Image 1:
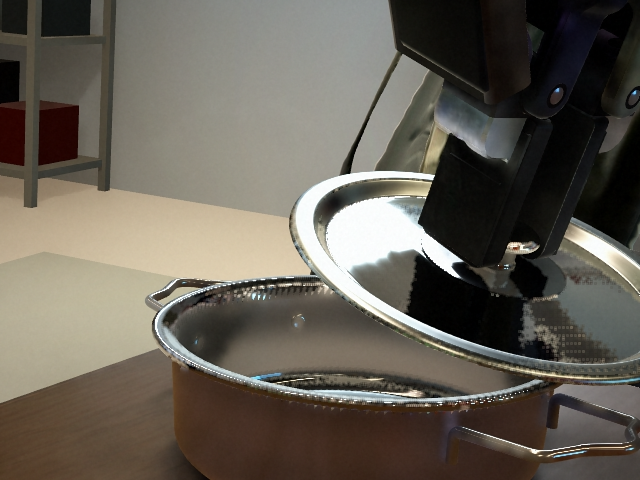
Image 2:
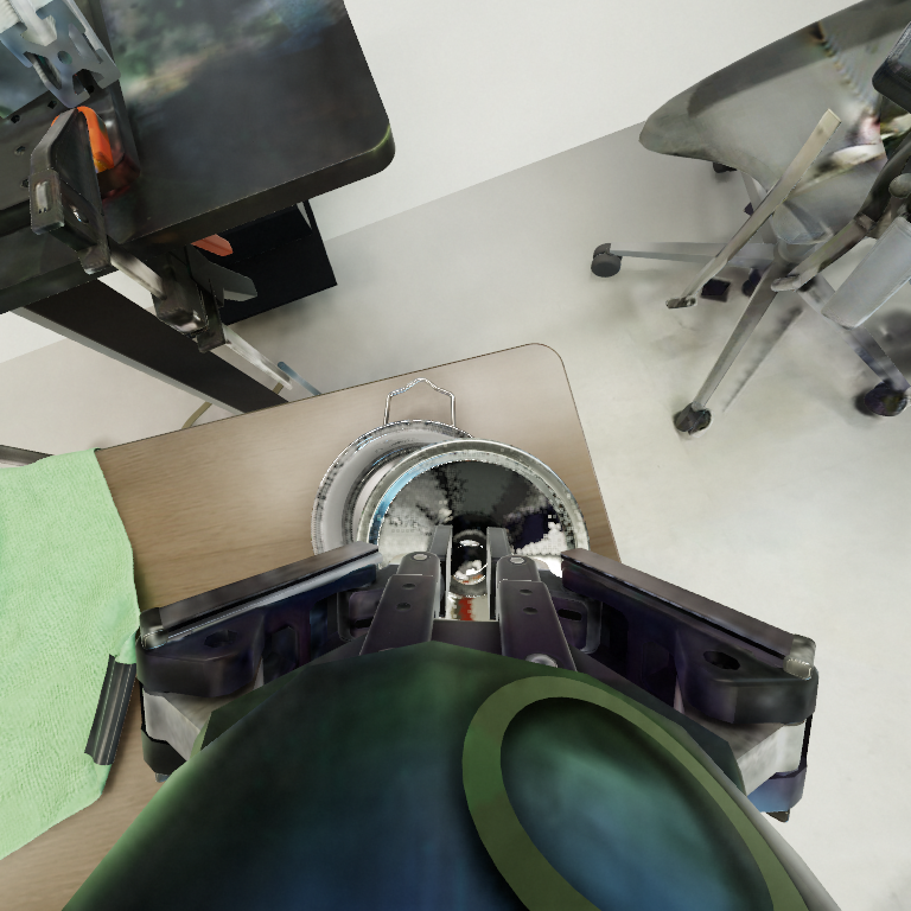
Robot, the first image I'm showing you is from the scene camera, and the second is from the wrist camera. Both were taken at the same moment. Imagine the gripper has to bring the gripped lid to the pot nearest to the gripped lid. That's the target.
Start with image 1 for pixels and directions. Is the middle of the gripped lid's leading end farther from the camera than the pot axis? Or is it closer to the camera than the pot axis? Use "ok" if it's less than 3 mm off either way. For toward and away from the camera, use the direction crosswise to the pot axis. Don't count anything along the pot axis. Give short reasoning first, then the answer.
Leading end at (488, 274), pot at (365, 329)
Gap along the axis ≈ 12.6 mm
Pushed straight on, it lands at (483, 324)
Its miss has a component of 14.9 px farther from the camera
Scale that way ≈ 1.19 px/mm
Offset = 14.9 / 1.19 = 12.5 mm
Answer: Farther
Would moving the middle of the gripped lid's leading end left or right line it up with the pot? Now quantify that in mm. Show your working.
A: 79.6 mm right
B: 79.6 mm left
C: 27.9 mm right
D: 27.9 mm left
Leading end at (488, 274), pot at (365, 329)
Gap along the axis ≈ 12.6 mm
Pushed straight on, it lands at (483, 324)
Its miss has a component of 117.4 px right
Scale that way ≈ 4.21 px/mm
Offset = 117.4 / 4.21 = 27.9 mm
Answer: D
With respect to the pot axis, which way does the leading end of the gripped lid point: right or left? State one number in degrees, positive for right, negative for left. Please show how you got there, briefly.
Leading end at (488, 274)
10 mm back along its center line: (501, 237)
If it were straight, that would be at (492, 233)
The difference has a component of 8.6 px right
At about 4.24 px/mm, that's 8.6 / 4.24 = 2.0 mm
Its rear end leans asin(2.0 / 10) = 12° that way, so its leading end points left
Answer: -12
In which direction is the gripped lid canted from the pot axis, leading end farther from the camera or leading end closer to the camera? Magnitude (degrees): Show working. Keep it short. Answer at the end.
If it were straight, the gripped lid would be seen about 76° from end-on
It's seen about 66° from end-on
Its rear end leans 76 - 66 = 10° closer to the camera, so its leading end points farther from the camera
Answer: 10 deg farther
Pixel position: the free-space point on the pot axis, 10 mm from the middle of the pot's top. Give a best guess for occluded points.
(368, 288)
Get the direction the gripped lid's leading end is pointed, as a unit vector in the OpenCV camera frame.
[-0.24, 0.88, 0.42]
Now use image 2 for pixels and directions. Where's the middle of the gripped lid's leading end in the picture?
(470, 553)
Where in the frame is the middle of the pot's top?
(413, 521)
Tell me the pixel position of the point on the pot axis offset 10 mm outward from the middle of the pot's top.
(409, 521)
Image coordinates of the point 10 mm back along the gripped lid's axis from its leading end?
(468, 561)
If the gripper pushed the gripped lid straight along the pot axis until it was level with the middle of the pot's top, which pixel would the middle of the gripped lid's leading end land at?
(471, 551)
